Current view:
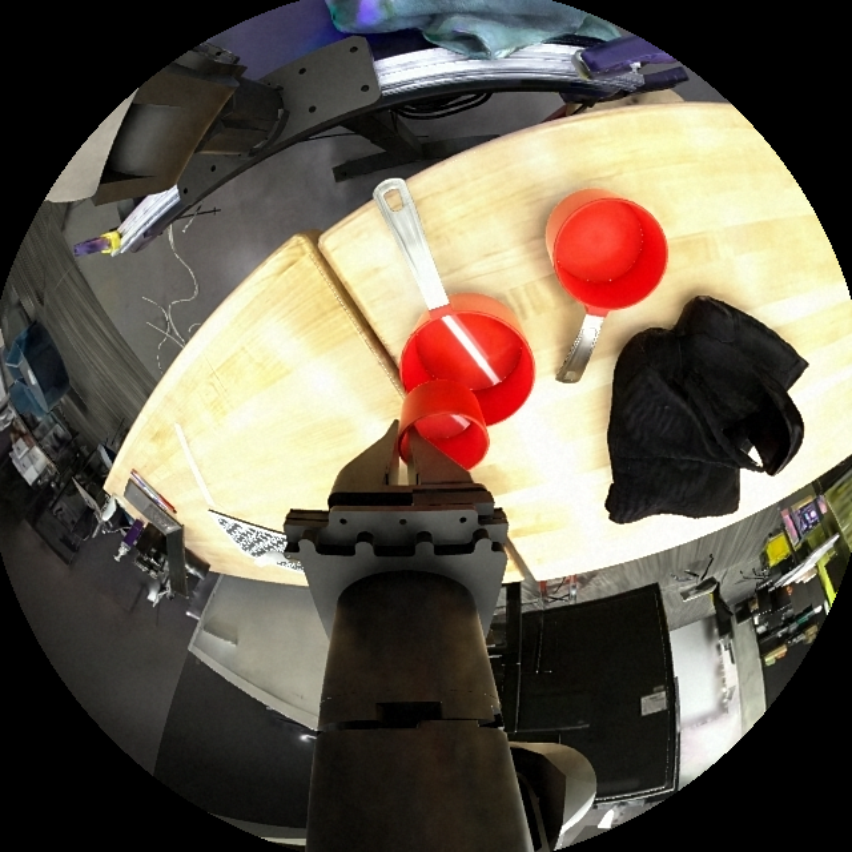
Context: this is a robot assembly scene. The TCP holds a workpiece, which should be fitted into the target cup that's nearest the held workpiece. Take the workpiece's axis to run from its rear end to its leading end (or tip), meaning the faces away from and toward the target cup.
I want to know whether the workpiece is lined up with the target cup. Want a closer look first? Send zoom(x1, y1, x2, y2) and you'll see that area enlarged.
zoom(260, 190, 580, 510)
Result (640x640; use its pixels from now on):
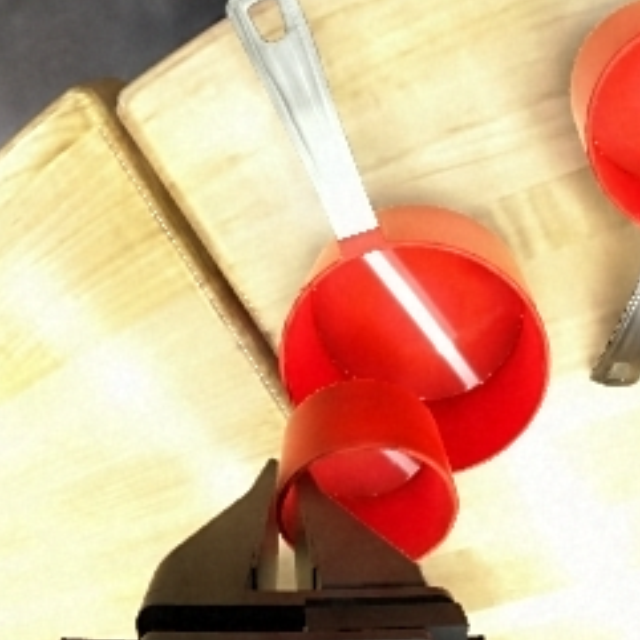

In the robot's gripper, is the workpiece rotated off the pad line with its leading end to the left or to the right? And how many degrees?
Right, 1°

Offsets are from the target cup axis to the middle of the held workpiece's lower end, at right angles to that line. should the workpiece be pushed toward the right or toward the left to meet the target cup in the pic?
toward the right

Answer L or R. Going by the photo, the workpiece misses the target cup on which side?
L

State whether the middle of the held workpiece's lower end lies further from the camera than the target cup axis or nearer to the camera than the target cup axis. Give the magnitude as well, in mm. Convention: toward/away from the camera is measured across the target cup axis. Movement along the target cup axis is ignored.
Further, 22.7 mm

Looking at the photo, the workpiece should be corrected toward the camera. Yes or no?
Yes

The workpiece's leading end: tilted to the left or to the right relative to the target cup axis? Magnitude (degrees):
Left, 10°

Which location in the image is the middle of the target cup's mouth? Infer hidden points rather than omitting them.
(414, 373)

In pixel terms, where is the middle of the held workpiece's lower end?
(359, 441)

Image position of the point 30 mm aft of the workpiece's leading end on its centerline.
(366, 504)

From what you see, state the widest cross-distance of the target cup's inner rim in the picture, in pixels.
260 px

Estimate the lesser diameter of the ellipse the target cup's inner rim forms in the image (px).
225 px

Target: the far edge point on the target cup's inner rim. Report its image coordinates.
(399, 473)

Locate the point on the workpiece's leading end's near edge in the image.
(365, 376)

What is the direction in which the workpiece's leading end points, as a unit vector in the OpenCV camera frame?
[-0.03, -0.65, 0.76]

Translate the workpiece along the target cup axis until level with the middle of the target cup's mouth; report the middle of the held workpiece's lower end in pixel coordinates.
(362, 425)

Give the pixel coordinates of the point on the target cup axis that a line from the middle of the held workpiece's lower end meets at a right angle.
(413, 388)

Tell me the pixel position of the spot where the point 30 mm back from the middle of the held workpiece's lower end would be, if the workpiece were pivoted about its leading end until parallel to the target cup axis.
(349, 503)

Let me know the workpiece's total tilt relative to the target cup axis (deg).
10°
